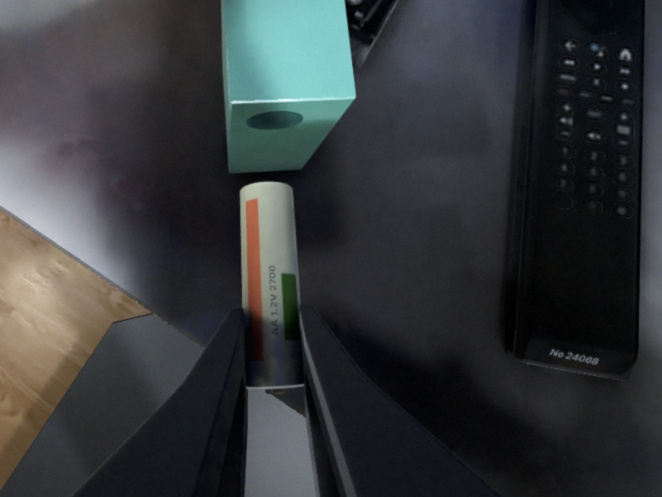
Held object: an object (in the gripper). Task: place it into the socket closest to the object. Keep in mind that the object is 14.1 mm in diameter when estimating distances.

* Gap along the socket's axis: 23 mm
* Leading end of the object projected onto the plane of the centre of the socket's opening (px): [260, 108]
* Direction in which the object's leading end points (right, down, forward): [-0.04, -0.93, 0.37]
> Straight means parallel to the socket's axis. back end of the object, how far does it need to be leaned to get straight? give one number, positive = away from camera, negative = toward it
+11°
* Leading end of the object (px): [266, 188]
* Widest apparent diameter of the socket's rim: 57 px
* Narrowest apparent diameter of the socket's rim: 18 px
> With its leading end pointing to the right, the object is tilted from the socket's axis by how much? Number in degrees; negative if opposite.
1
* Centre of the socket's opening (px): [274, 120]
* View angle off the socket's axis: 72°
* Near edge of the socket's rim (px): [274, 111]
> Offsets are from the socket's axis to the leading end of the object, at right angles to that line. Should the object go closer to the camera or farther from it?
Farther
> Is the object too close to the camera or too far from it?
Too close
